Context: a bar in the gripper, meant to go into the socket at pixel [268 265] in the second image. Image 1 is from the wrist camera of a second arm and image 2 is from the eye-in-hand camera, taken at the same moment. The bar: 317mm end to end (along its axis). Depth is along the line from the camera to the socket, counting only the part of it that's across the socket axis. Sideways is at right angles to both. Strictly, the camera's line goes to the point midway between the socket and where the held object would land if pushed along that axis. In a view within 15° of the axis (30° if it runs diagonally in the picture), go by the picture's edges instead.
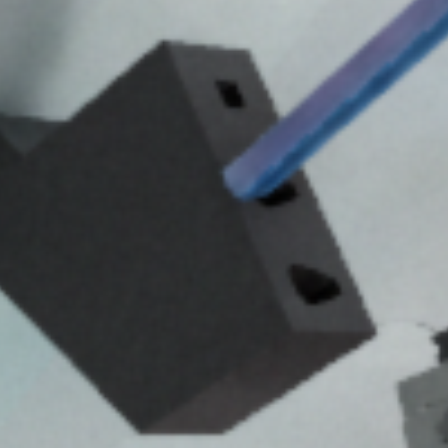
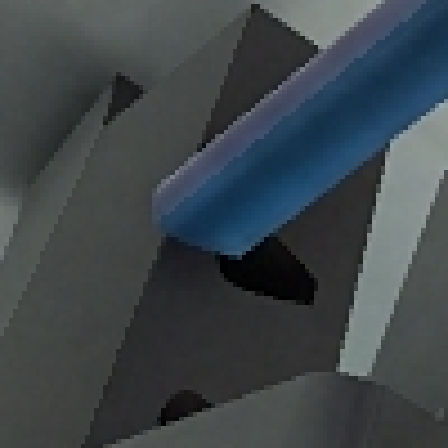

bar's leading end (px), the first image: [246, 185]
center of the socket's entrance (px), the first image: [272, 188]
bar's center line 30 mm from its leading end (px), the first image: [361, 84]
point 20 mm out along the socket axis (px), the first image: [350, 130]
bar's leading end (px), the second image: [198, 222]
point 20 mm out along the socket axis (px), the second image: [369, 197]
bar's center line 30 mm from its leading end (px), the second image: [362, 91]
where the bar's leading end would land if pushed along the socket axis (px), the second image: [187, 230]
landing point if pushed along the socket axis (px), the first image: [238, 192]
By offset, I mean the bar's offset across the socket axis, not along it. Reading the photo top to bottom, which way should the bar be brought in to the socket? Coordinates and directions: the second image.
Toward the bottom
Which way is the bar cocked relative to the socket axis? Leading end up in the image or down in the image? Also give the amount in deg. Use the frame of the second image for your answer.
down, 2°
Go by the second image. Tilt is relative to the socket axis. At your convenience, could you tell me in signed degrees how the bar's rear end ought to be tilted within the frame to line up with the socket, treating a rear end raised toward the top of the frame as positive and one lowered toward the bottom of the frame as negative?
-2°
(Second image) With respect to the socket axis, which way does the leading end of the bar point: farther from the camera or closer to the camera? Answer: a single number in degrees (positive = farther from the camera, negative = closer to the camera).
-5
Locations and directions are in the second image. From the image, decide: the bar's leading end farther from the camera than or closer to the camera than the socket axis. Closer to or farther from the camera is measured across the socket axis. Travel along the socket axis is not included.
closer
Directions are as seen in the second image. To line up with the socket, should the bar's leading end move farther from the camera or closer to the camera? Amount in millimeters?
farther, 7.8 mm
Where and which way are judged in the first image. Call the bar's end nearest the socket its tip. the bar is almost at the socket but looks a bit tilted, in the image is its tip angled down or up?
its tip is angled down.
